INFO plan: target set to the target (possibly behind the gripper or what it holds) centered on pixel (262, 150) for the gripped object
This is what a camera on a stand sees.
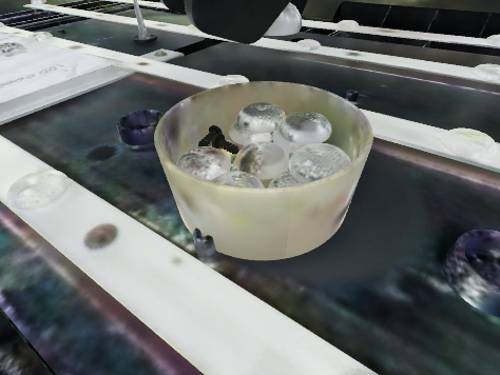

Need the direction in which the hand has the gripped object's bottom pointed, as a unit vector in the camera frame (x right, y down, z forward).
[-0.07, 0.74, 0.67]

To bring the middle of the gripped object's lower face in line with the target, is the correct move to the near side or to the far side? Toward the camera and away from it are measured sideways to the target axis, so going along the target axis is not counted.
far side

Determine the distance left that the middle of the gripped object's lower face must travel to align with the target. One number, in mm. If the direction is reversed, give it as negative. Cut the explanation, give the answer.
-0.6

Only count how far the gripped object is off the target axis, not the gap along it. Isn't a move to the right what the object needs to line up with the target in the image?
Yes

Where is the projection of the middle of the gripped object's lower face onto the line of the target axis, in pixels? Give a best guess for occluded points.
(261, 17)

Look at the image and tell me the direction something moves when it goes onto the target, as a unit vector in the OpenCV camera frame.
[0.02, 0.72, 0.70]

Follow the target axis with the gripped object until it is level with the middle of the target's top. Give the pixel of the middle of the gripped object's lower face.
(260, 165)

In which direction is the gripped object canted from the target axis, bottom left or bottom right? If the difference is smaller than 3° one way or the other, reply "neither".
left

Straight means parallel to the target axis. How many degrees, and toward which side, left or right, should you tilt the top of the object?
5 degrees, left

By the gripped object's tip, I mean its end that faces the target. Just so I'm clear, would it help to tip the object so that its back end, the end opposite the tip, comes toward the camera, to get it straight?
Yes

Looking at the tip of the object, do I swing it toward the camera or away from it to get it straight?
Away

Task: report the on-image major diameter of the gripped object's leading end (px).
86 px

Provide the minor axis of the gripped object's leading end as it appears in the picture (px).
17 px

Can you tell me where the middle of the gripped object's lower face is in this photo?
(258, 25)
